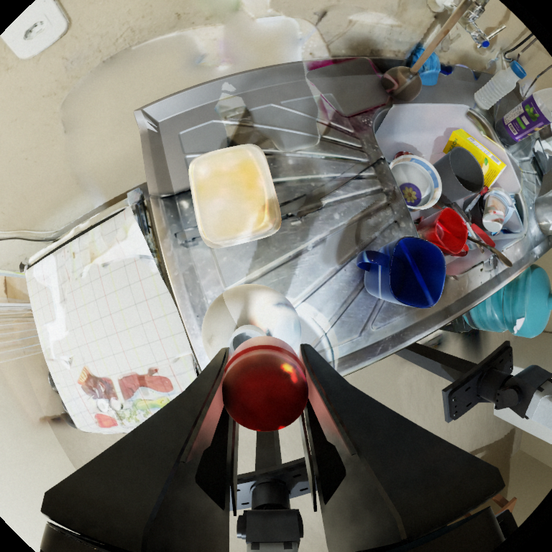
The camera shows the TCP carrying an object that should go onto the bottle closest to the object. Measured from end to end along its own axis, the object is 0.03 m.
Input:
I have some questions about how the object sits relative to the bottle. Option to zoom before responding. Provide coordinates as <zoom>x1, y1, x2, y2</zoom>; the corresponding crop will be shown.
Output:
<zoom>220, 300, 340, 420</zoom>
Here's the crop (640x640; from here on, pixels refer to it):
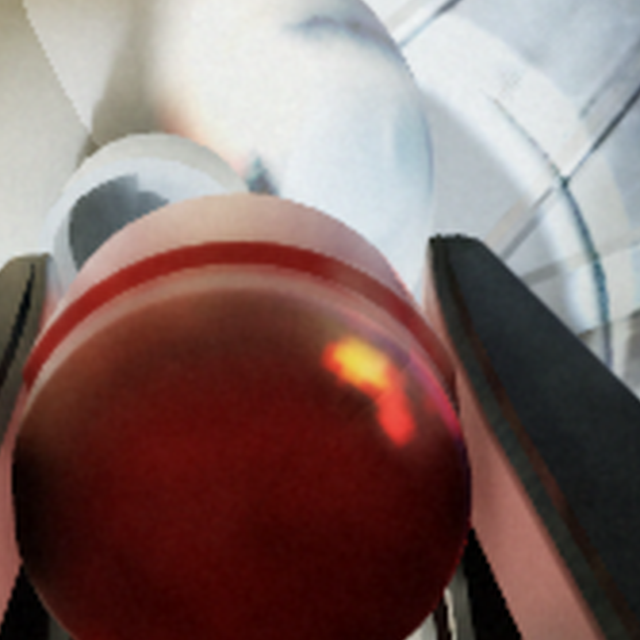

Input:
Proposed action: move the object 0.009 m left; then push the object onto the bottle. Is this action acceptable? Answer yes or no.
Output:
No. Swing the object's tail end 3° down in the image, pivoting on its leading end. Then make that move, and slide it straight on.
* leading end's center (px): [239, 373]
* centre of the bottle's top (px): [147, 267]
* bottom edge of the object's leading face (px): [241, 543]

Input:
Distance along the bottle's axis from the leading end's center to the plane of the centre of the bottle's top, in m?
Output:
Can't tell exactly when looking along the axis: roughly 0.029 to 0.043 m. A look from the side would help.
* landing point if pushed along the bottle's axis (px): [238, 262]
